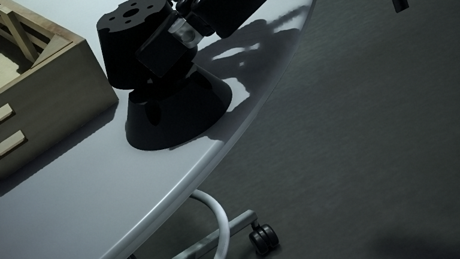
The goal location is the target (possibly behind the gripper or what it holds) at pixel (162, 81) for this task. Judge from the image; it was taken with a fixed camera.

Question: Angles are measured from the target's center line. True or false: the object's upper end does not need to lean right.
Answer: true
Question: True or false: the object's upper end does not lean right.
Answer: false
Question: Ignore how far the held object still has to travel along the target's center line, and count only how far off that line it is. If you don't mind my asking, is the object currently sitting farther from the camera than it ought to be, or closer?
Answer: farther
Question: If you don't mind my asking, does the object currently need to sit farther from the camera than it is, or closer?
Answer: closer
